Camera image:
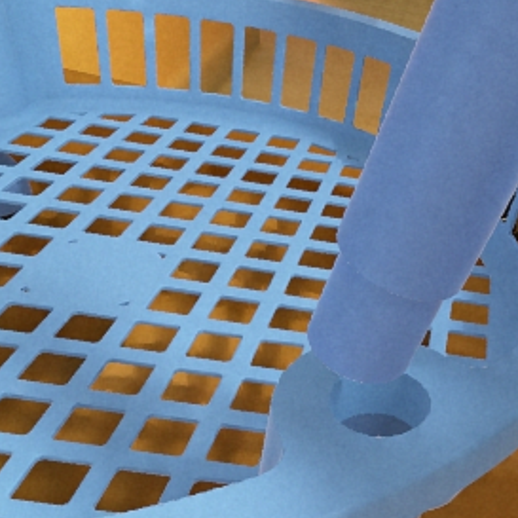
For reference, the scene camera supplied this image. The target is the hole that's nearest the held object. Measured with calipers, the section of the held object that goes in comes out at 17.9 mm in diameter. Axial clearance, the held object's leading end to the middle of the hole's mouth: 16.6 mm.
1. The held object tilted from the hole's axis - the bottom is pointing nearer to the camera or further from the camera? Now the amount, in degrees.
further, 2 degrees
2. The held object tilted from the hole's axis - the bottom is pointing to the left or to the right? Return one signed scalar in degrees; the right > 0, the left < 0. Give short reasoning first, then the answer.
Bottom at [357, 348]
50 mm back along its center line: [483, 87]
If it were straight, that would be at [384, 56]
The difference has a component of 101.7 px to the right
At about 7.42 px/mm, that's 101.7 / 7.42 = 13.7 mm
Its tail end leans asin(13.7 / 50) = 16° that way, so its bottom points to the left
Final answer: -16
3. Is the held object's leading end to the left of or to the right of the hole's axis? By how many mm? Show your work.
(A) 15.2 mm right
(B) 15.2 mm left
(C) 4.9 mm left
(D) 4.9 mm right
Bottom at [357, 348], hole at [379, 400]
Gap along the axis ≈ 16.6 mm
Pushed straight in, it lands at [350, 421]
Its miss has a component of 26.9 px to the left
Scale that way ≈ 5.53 px/mm
Offset = 26.9 / 5.53 = 4.9 mm
Final answer: C
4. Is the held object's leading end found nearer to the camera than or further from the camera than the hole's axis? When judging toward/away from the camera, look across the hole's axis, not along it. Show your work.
Bottom at [357, 348], hole at [379, 400]
Gap along the axis ≈ 16.6 mm
Pushed straight in, it lands at [350, 421]
Its miss has a component of 23.3 px nearer to the camera
Scale that way ≈ 3.79 px/mm
Offset = 23.3 / 3.79 = 6.1 mm
Final answer: nearer
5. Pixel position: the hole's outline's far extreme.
[382, 367]
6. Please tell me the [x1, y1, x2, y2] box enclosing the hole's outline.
[328, 367, 429, 436]
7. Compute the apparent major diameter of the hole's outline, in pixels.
101 px
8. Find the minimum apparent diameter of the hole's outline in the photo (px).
68 px
